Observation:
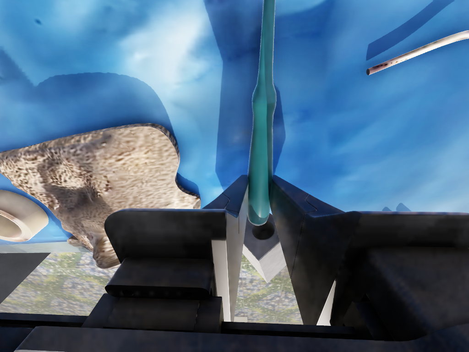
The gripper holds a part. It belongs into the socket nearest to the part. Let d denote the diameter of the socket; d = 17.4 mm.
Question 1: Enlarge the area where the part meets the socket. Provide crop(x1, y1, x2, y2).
crop(190, 120, 320, 250)
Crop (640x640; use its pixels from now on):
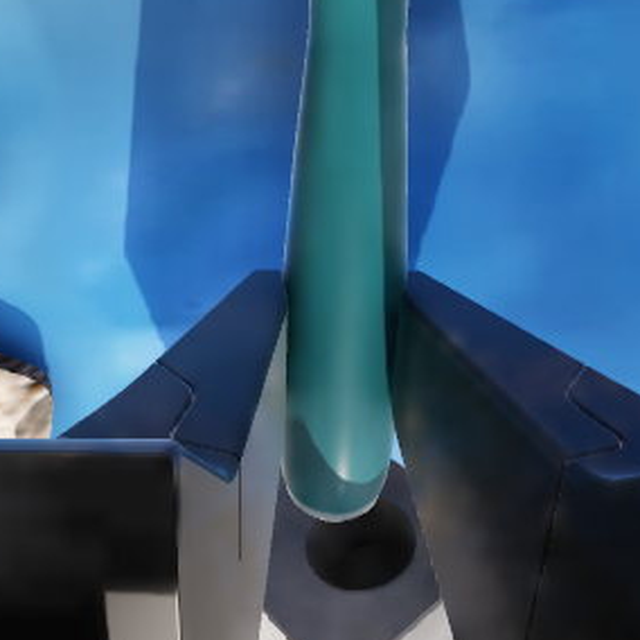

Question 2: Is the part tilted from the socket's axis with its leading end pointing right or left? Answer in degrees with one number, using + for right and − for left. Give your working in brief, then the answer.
Leading end at (332, 492)
50 mm back along its center line: (348, 197)
If it were straight, that would be at (241, 208)
The difference has a component of 104.8 px right
At about 8.7 px/mm, that's 104.8 / 8.7 = 12.0 mm
Its back end leans asin(12.0 / 50) = 14° that way, so its leading end points left
So: -14

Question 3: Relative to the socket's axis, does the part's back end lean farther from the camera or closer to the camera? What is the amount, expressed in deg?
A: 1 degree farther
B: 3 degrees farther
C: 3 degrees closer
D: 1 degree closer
C
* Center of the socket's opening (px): (359, 541)
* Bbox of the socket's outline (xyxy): [305, 496, 416, 591]
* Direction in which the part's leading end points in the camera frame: [0.04, 0.82, 0.57]
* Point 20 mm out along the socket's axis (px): (332, 453)

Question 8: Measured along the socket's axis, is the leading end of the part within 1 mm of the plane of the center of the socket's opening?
No
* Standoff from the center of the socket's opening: 12.5 mm
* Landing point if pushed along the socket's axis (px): (349, 545)
